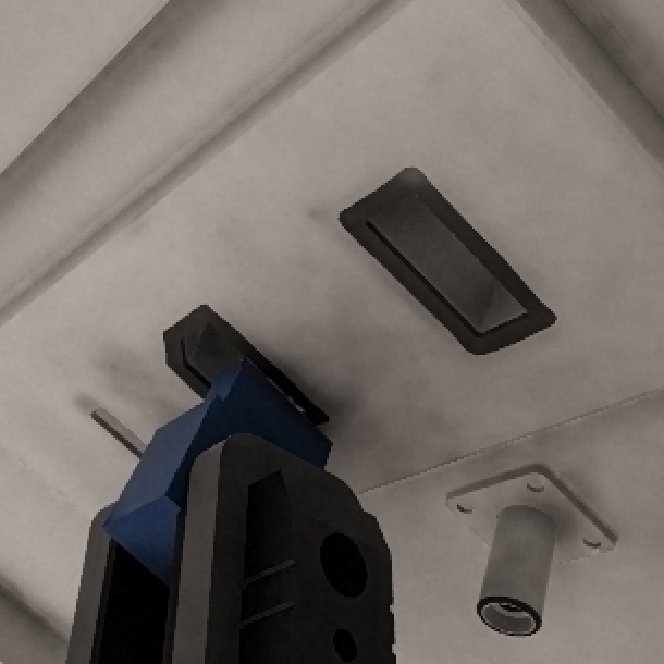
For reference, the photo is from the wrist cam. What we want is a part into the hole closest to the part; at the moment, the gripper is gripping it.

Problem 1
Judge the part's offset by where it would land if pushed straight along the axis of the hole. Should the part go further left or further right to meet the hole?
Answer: left
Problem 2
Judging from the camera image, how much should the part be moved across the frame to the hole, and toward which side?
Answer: 6.1 mm toward the left
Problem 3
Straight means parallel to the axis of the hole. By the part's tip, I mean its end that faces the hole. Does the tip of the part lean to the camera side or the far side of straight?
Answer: It leans to the far side, by 7°.
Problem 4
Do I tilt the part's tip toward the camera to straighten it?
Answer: Yes.
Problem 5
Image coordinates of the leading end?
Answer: x=269, y=412
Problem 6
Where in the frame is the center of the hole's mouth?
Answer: x=234, y=379
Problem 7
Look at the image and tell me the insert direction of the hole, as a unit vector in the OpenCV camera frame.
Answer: [0.37, -0.64, 0.67]
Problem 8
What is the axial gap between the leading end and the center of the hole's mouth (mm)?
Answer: 2.7 mm
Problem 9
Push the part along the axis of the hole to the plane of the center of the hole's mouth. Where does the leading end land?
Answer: x=276, y=397
